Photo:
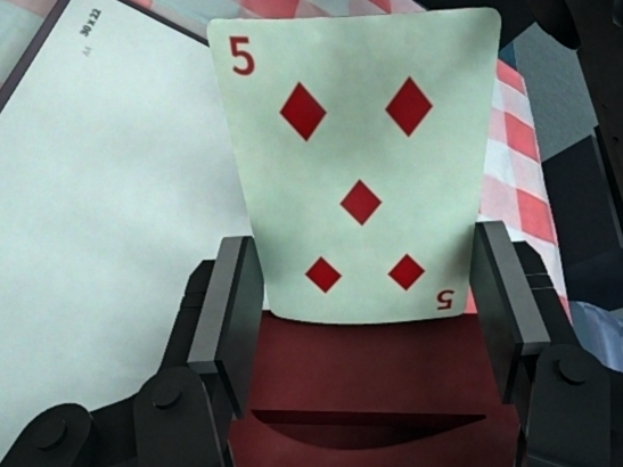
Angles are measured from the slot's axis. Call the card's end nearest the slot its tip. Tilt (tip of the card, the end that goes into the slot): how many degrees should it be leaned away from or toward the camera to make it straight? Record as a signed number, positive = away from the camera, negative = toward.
15°

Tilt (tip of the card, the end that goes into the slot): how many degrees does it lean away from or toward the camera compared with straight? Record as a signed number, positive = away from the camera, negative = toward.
-15°

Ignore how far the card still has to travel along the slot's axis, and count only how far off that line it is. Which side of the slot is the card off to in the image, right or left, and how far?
Right, 1 mm

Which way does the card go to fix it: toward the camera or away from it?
Toward the camera, 29 mm.
